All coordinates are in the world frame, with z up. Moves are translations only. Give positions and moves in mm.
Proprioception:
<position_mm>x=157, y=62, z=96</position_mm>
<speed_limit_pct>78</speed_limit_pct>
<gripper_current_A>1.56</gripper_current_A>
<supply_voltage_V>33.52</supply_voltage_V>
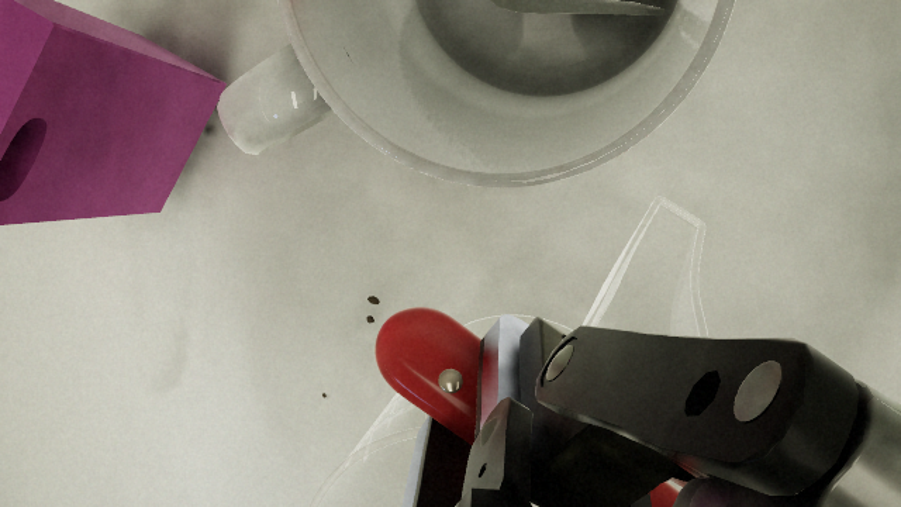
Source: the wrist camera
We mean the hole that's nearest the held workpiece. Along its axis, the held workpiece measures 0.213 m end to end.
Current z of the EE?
96

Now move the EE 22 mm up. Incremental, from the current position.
x=0, y=0, z=22
